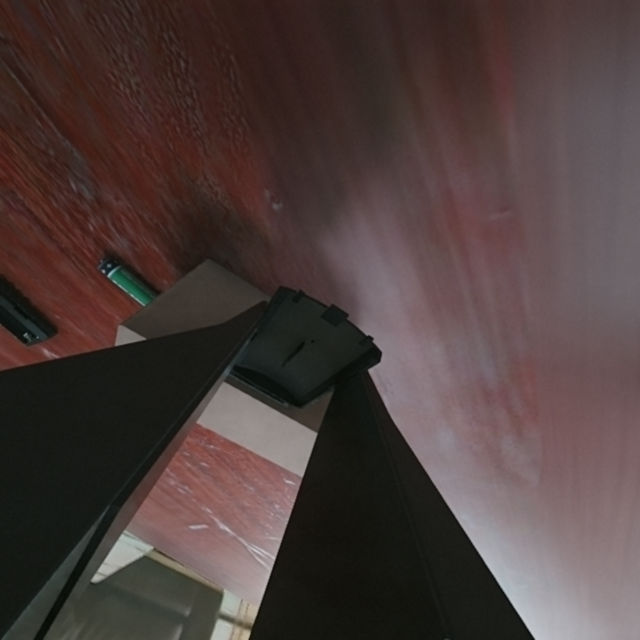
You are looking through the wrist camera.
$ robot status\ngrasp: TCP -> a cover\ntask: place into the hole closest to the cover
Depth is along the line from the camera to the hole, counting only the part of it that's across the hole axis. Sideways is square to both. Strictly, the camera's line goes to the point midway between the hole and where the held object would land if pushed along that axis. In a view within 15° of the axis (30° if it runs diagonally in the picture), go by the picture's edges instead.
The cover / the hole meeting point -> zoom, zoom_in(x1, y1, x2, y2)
zoom_in(150, 220, 390, 460)
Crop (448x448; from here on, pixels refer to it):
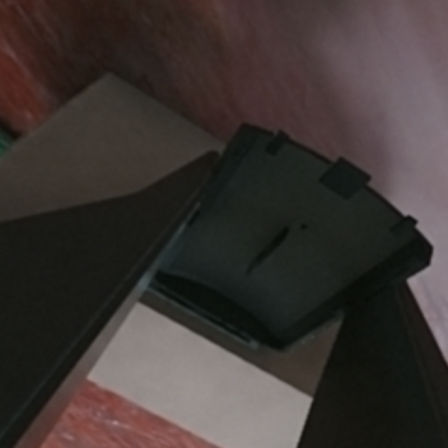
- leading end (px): (220, 305)
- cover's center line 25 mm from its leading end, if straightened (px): (270, 242)
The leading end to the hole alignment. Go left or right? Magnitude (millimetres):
9.0 mm left
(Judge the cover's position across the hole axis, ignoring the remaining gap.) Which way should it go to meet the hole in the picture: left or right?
Left
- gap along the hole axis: 3.3 mm
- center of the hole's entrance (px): (185, 287)
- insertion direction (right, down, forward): [-0.51, 0.64, 0.57]
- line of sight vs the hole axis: 39°
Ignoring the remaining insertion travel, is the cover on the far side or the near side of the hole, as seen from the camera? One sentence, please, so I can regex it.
It is on the near side.
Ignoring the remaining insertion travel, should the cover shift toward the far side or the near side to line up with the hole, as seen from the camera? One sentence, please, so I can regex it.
It should shift toward the far side.
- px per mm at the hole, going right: 4.2
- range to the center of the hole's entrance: 13.2 cm
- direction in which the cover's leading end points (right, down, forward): [-0.47, 0.49, 0.73]
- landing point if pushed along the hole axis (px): (214, 312)
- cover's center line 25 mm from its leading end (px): (262, 263)
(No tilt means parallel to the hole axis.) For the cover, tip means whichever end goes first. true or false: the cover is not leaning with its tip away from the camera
false
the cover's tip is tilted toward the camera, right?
no
